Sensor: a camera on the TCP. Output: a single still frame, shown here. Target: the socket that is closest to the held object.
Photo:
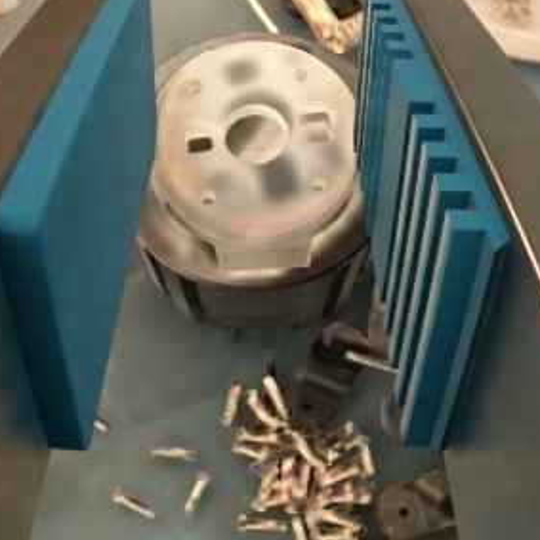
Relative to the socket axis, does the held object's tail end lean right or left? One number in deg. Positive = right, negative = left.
0
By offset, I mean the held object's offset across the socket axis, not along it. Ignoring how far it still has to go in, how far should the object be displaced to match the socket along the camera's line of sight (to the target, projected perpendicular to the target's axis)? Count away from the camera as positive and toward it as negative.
+17.2 mm
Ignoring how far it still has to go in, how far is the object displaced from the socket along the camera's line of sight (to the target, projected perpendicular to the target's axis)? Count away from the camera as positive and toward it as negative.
-17.2 mm
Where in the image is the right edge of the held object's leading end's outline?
(361, 142)
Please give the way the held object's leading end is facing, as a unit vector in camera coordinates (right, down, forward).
[0.03, 0.32, 0.95]
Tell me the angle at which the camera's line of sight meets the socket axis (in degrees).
27°
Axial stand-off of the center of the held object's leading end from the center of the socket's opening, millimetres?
35.5 mm
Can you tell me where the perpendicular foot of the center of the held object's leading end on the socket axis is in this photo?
(253, 27)
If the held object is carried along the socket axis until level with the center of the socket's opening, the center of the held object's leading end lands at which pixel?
(257, 242)
